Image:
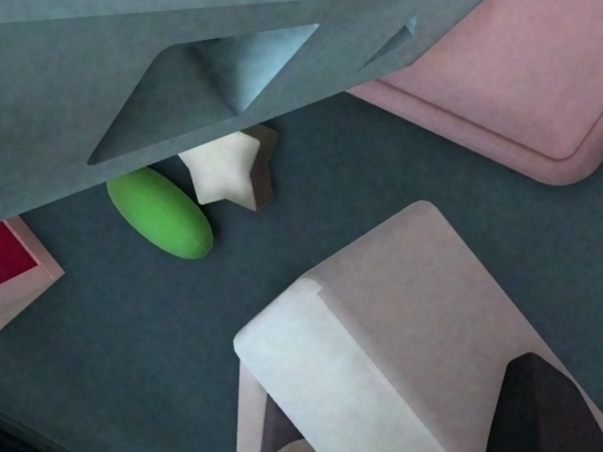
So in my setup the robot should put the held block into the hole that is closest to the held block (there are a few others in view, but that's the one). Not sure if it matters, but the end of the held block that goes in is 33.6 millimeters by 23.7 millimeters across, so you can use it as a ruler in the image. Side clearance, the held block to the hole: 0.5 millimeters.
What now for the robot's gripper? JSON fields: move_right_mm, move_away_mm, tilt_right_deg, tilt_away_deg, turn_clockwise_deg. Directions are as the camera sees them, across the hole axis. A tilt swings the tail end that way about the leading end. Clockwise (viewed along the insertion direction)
{"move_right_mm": 2.0, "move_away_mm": -0.7, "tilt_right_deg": -1, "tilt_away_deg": 7, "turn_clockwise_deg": 3}
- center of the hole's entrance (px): (212, 89)
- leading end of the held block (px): (329, 261)
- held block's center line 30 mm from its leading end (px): (450, 411)
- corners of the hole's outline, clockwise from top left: (163, 46), (324, 22), (240, 114), (78, 170)
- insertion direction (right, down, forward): [-0.60, -0.79, -0.15]
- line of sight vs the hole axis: 73.1°
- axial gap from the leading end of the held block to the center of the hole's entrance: 30 mm
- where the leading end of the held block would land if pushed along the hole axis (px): (202, 98)
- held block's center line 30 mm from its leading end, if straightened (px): (443, 406)
